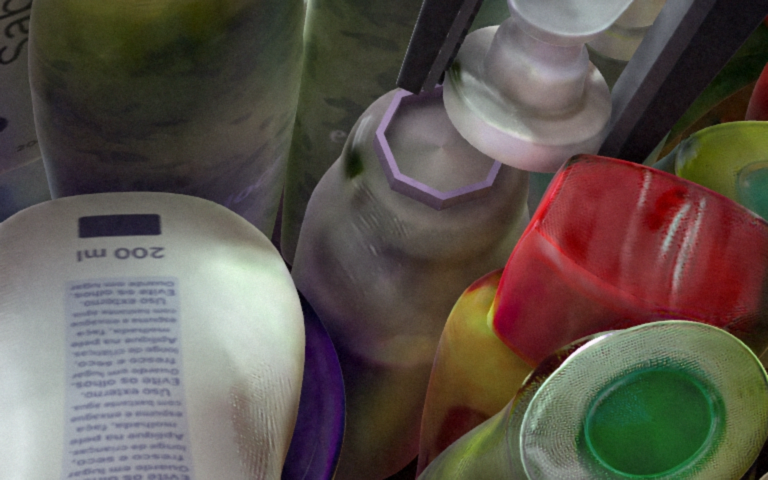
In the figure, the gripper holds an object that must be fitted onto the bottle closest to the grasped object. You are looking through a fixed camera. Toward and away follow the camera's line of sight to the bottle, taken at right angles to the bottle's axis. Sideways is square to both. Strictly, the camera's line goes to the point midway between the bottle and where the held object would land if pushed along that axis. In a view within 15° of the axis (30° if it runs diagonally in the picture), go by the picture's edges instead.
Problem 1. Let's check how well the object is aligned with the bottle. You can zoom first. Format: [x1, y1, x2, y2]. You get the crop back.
[310, 0, 690, 380]
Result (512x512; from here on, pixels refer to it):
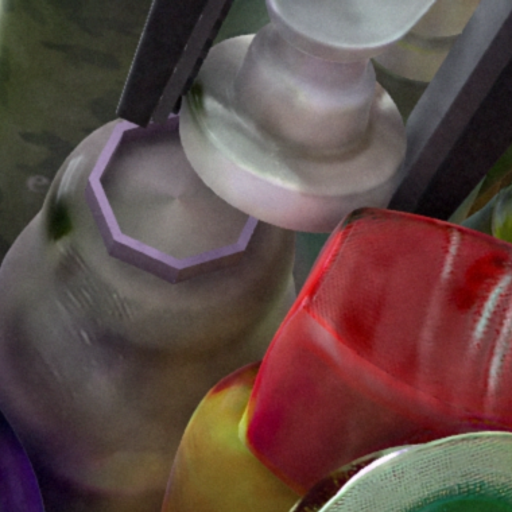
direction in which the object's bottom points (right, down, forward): [-0.25, 0.67, 0.70]
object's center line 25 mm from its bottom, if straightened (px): (327, 60)
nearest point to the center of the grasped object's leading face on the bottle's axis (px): (208, 107)
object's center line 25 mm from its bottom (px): (345, 13)
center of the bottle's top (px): (179, 185)
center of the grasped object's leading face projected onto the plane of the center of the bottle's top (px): (253, 229)

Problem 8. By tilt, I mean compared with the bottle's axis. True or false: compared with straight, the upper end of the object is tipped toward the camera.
False
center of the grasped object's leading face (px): (286, 153)

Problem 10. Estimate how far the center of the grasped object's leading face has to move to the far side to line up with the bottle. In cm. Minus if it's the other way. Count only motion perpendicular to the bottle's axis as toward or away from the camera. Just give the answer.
0.21
